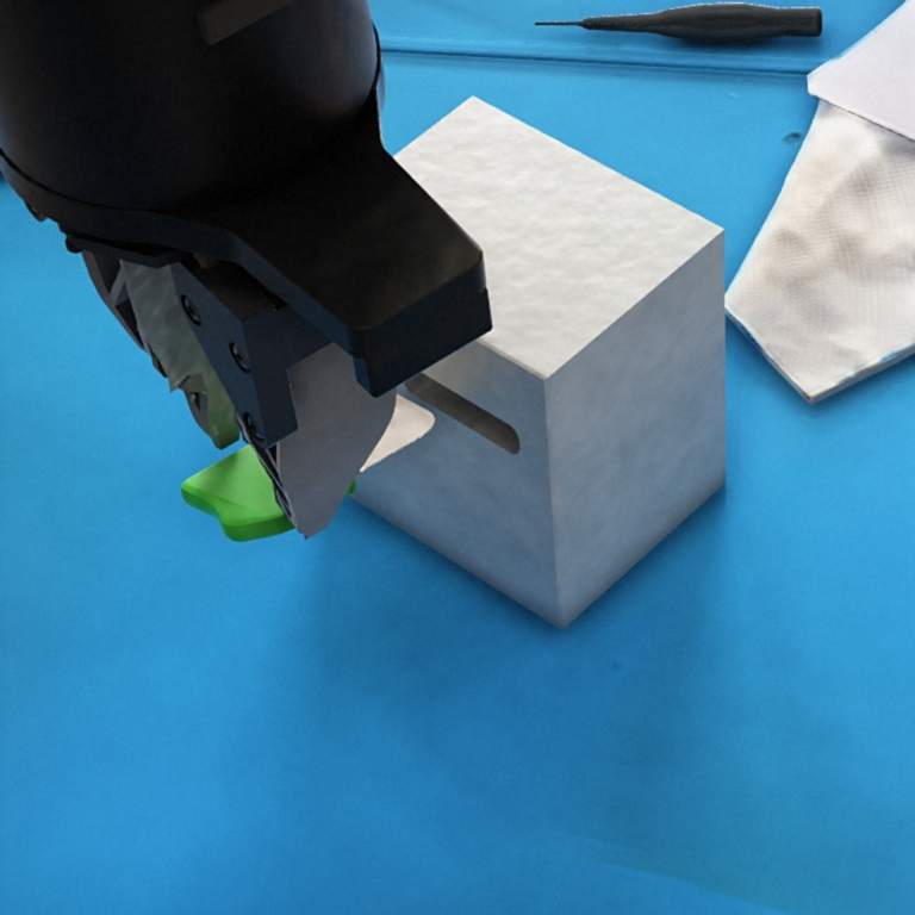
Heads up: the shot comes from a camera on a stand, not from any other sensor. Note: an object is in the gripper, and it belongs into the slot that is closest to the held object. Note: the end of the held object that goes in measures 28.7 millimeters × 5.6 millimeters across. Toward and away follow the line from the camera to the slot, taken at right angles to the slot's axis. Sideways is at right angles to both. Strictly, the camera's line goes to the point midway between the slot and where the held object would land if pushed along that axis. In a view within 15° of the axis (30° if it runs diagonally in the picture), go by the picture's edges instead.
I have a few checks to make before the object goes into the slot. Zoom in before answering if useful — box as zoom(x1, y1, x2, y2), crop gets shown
zoom(80, 170, 580, 670)
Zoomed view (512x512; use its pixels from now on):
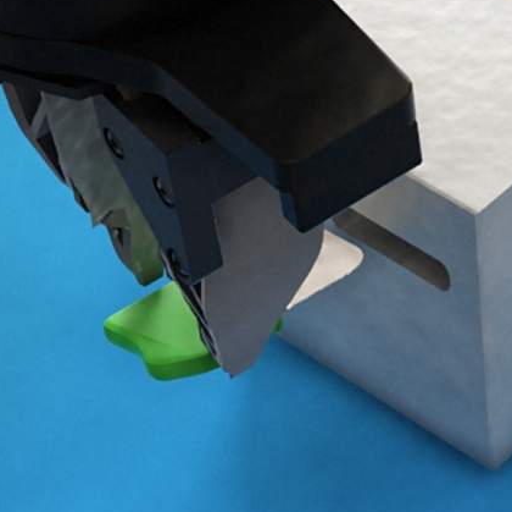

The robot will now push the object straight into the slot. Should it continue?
No. Tilt the object's back end 8° down in the image and 6° towards the camera, pivoting on its leading end. Turn it 17° clockwise, as seen from its back end. Move the object 7.2 mm down in the image and 9.2 mm towards the camera. Then push it straight in.

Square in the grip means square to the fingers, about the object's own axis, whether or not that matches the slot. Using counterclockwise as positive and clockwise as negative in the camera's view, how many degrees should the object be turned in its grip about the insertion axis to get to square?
-16°

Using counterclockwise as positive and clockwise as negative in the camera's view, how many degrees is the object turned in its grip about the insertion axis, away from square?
+16°

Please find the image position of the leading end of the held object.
(338, 237)

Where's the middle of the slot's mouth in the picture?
(389, 244)

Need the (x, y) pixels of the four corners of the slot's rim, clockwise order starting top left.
(327, 194), (449, 266), (451, 295), (331, 223)

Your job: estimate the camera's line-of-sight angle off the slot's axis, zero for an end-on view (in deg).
60

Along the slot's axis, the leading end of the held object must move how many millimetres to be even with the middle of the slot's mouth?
2.3 mm

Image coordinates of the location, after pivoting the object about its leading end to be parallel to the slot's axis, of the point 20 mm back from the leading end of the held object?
(267, 296)
